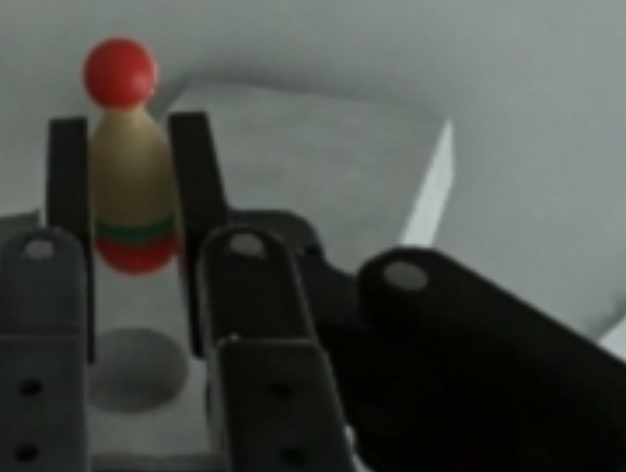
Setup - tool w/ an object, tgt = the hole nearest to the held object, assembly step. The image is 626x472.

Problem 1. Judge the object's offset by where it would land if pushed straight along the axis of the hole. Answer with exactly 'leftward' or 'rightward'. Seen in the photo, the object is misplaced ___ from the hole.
rightward

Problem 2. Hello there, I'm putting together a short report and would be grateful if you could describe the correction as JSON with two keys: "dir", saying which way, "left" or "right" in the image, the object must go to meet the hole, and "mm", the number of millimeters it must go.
{"dir": "left", "mm": 3.8}
